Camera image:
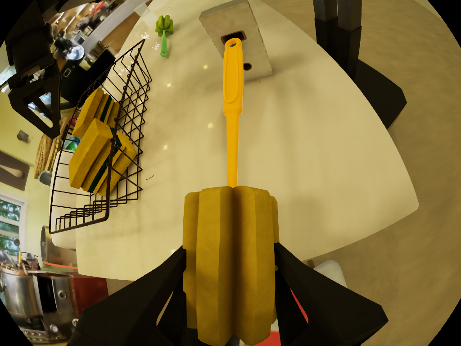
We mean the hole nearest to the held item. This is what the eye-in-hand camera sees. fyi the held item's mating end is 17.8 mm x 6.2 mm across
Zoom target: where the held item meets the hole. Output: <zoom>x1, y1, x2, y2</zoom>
<zoom>180, 0, 280, 100</zoom>
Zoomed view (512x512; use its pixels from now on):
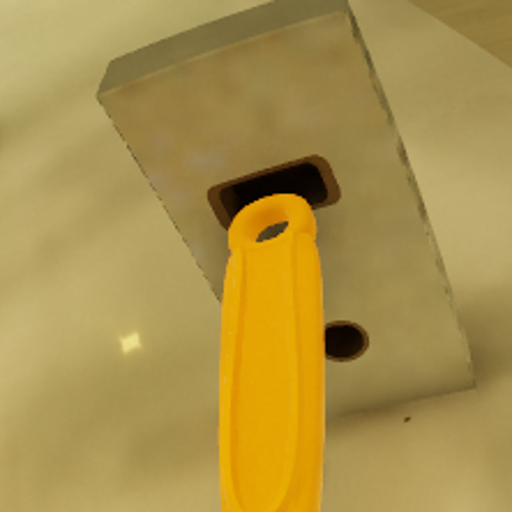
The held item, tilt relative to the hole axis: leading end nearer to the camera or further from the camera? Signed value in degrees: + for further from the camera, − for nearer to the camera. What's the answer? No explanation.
0
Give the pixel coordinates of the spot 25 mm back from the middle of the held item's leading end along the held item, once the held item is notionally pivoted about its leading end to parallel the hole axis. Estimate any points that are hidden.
[270, 264]
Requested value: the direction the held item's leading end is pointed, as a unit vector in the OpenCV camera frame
[0.01, -0.95, 0.31]
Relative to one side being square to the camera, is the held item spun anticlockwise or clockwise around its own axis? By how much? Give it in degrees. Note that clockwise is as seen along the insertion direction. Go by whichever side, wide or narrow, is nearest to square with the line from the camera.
22° anticlockwise
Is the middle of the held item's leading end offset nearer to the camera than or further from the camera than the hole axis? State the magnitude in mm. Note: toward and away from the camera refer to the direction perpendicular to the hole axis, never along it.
2.0 mm nearer
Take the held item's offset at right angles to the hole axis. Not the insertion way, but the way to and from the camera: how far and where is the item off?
2.0 mm too close to the camera
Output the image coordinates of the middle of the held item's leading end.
[272, 205]
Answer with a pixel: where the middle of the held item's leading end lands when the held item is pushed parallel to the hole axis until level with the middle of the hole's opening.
[272, 186]
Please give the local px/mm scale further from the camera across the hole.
3.7
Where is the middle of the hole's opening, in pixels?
[273, 194]
